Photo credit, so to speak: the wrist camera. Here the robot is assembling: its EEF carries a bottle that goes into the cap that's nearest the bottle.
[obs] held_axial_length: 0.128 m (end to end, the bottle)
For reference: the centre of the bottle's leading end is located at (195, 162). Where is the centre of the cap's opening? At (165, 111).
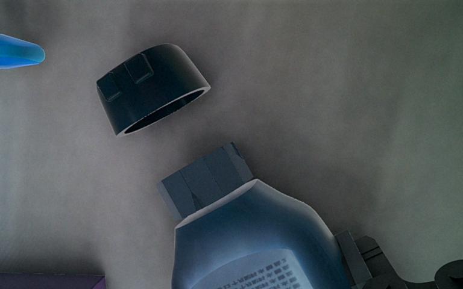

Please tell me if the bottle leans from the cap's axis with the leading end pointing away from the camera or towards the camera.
Away
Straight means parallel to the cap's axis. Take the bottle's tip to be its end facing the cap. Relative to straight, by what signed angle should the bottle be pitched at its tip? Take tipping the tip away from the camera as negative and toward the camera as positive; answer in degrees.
+6.6°
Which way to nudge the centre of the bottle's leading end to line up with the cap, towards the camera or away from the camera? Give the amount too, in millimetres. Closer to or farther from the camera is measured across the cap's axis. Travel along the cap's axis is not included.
Unclear from this view: probably between 7.0 mm towards and 8.0 mm away. I'd look again from closer, or from another side.
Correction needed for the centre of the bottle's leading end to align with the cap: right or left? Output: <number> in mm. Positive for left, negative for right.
0.5
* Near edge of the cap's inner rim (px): (162, 107)
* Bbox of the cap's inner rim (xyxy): [124, 89, 204, 133]
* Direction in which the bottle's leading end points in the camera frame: [-0.49, -0.87, 0.04]
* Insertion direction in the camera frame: [-0.48, -0.87, -0.08]
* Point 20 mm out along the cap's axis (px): (190, 156)
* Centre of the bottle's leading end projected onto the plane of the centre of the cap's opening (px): (166, 111)
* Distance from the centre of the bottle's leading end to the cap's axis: 2.0 mm
